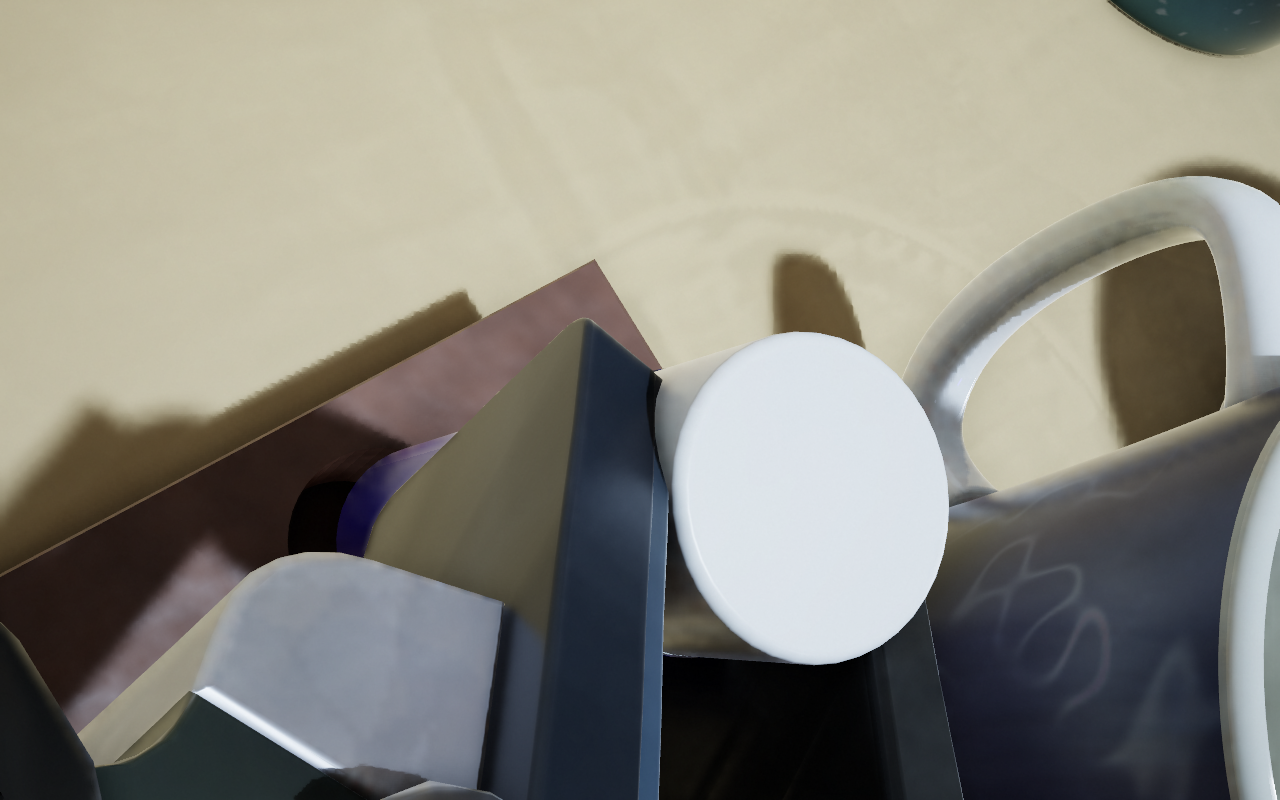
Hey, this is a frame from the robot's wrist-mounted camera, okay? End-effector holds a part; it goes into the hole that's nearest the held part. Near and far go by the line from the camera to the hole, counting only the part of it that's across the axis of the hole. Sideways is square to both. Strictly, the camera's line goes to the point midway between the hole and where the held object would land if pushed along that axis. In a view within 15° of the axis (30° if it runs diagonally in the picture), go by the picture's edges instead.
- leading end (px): (430, 541)
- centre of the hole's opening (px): (387, 543)
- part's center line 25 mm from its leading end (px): (529, 529)
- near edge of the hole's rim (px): (303, 595)
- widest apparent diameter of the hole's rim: 199 px
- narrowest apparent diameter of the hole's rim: 189 px
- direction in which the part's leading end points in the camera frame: [-0.46, 0.13, 0.88]
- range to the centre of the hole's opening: 14.2 cm
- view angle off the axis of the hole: 20 deg
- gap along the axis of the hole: 0.54 cm
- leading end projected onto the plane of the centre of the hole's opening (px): (412, 551)
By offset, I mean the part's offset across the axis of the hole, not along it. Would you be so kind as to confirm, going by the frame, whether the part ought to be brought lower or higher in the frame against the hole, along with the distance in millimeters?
Higher, 2.0 mm
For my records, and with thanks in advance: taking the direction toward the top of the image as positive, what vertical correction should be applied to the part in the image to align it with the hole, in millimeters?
+2.0 mm
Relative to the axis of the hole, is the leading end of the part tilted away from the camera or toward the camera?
away
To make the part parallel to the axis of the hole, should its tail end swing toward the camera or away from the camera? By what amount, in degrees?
5 deg away
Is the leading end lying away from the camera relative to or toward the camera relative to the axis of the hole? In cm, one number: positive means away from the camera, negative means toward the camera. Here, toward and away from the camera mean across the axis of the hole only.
0.18
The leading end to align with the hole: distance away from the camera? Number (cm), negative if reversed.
-0.18
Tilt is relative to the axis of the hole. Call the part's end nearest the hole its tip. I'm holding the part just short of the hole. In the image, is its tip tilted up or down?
Up
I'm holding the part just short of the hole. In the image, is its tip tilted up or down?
Up
